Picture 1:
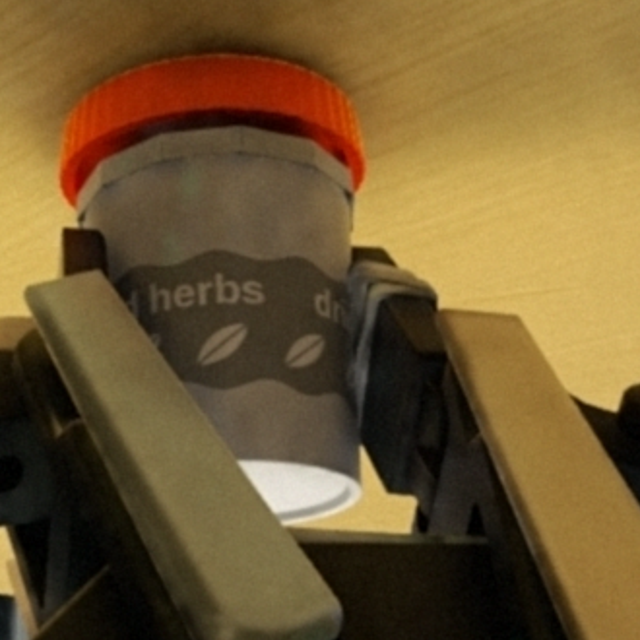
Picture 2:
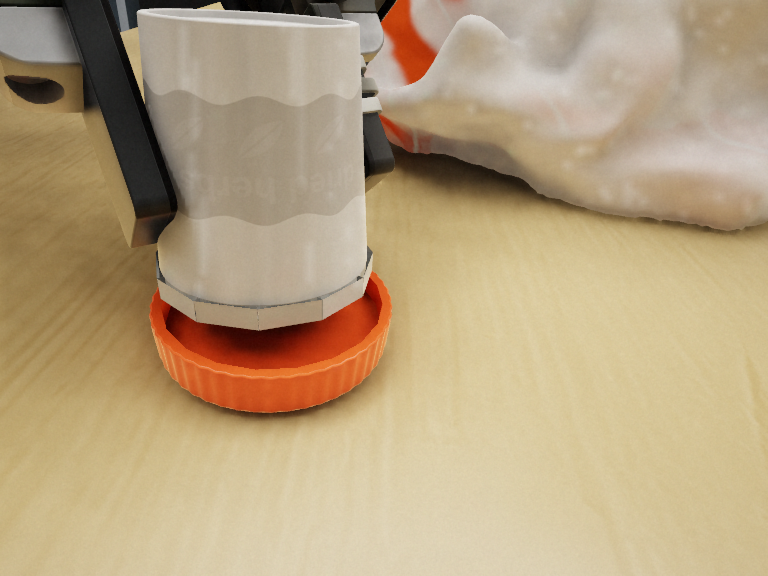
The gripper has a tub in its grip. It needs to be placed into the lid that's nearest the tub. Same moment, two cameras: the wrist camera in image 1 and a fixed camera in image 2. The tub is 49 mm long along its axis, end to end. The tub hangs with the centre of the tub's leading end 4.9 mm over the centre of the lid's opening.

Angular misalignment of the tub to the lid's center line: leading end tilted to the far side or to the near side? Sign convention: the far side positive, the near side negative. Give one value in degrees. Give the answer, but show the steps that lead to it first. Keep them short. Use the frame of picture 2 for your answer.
If it were straight, the tub would be seen about 58° from end-on
It's seen about 62° from end-on
Its rear end leans 62 - 58 = 4° to the far side, so its leading end points to the near side
Final answer: -4

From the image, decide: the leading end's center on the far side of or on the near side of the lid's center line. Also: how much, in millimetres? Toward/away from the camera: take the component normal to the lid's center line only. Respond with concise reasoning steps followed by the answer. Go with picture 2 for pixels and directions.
Picture 2: leading end at (268, 270), lid at (276, 296)
Picture 1: leading end at (213, 202), lid at (209, 184)
Let g be the gap along the axis, d the offset away from picture 2's camera, and s the offset to the right in picture 2
s ≈ -1.6 mm
In picture 2 it looks 5.7 mm out along the axis: 0.82 g + 0.57 d = 5.7
In picture 1 it looks 2.9 mm out along the axis: 0.89 g - 0.36 d + 0.27 s = 2.9
Solving: g = 4.9 mm, d = 2.9 mm
Final answer: Far side, 2.9 mm

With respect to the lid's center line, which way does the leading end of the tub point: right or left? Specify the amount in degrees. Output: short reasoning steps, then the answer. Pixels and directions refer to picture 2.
Leading end at (268, 270)
30 mm back along its center line: (260, 131)
If it were straight, that would be at (264, 134)
The difference has a component of 4.0 px left
At about 5.45 px/mm, that's 4.0 / 5.45 = 0.7 mm
Its rear end leans asin(0.7 / 30) = 1° that way, so its leading end points right
Final answer: Right, 1 deg
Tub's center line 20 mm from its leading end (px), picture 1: (220, 312)
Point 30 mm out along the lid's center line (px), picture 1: (216, 352)
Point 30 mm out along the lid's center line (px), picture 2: (273, 165)
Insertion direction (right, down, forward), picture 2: [-0.10, 0.83, 0.55]
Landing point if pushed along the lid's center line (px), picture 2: (269, 289)
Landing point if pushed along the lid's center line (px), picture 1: (212, 175)

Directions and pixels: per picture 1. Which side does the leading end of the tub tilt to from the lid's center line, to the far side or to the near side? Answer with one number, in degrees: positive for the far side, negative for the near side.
+4
